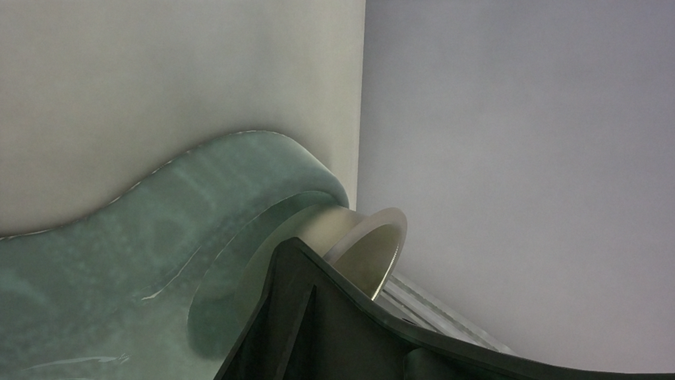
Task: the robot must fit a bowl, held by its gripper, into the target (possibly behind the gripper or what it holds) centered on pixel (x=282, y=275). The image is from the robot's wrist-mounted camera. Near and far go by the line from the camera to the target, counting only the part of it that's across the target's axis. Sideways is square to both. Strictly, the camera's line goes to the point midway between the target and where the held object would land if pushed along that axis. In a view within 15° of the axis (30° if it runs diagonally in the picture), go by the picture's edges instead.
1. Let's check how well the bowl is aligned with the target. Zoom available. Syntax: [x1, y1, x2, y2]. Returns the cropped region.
[50, 0, 430, 380]
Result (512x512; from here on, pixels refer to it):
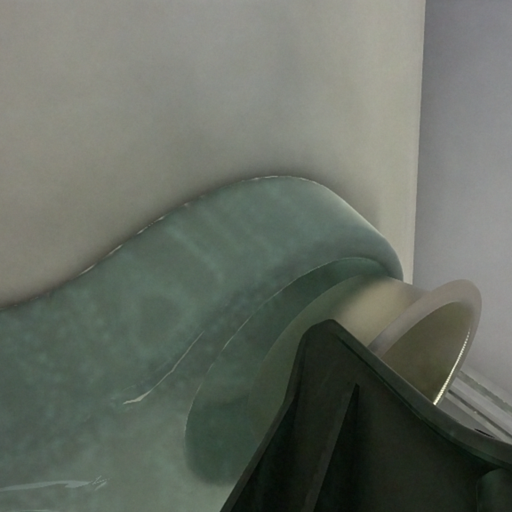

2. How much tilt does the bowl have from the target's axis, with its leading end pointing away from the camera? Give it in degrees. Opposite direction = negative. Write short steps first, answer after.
If it were straight, the bowl would be seen about 62° from end-on
It's seen about 63° from end-on
Its back end leans 63 - 62 = 1° further from the camera, so its leading end points nearer to the camera
So: -1

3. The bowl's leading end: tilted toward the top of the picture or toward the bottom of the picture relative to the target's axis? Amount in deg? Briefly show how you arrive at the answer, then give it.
Leading end at [331, 354]
10 mm back along its center line: [344, 367]
If it were straight, that would be at [345, 366]
The difference has a component of 0.4 px toward the bottom of the picture
At about 2.15 px/mm, that's 0.4 / 2.15 = 0.2 mm
Its back end leans asin(0.2 / 10) = 1° that way, so its leading end points toward the top of the picture
So: up, 1 deg
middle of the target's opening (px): [312, 371]
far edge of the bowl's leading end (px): [357, 380]
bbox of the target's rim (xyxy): [183, 258, 395, 485]
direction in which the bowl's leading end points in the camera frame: [-0.74, -0.47, 0.49]
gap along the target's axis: 2.3 mm
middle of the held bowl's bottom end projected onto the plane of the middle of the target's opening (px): [328, 352]
